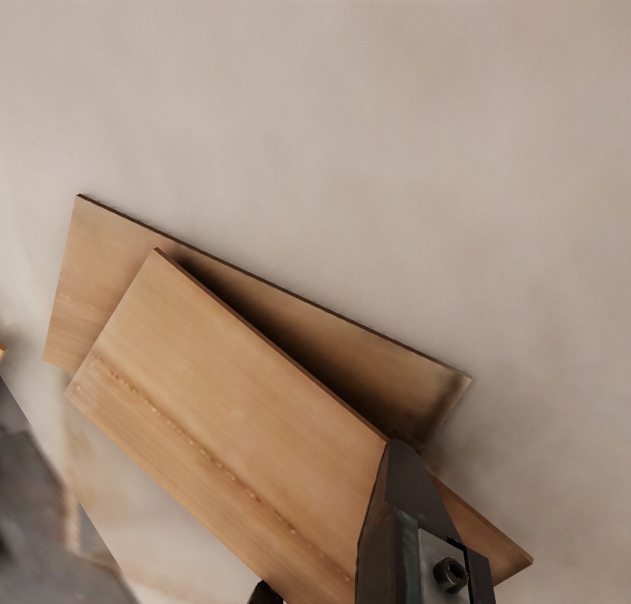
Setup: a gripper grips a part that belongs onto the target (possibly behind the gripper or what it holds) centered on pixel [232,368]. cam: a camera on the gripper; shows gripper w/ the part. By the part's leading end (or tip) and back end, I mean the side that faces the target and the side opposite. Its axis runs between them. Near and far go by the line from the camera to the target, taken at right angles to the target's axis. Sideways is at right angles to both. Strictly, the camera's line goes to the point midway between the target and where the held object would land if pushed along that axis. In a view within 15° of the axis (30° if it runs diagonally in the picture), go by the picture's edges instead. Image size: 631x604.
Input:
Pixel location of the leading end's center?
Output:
[261, 461]
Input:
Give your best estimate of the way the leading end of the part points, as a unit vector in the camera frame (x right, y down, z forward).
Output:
[0.45, -0.29, 0.84]
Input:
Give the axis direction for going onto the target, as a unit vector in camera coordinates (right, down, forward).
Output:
[0.28, -0.41, 0.87]
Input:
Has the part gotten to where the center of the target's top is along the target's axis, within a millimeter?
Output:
no
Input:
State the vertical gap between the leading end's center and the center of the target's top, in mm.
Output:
18.4 mm
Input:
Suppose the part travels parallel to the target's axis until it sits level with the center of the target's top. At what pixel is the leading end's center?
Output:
[280, 421]
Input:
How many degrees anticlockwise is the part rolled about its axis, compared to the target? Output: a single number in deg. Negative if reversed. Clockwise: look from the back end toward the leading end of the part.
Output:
-9
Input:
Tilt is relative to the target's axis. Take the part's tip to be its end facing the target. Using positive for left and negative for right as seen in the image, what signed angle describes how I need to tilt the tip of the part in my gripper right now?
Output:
12°
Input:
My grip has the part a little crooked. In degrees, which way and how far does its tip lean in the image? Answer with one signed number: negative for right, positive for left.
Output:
-12°
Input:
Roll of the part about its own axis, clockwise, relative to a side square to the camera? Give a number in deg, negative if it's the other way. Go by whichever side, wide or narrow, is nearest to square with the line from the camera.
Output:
-4
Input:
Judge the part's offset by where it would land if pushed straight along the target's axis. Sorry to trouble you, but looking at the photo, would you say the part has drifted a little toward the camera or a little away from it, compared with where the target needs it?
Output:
away
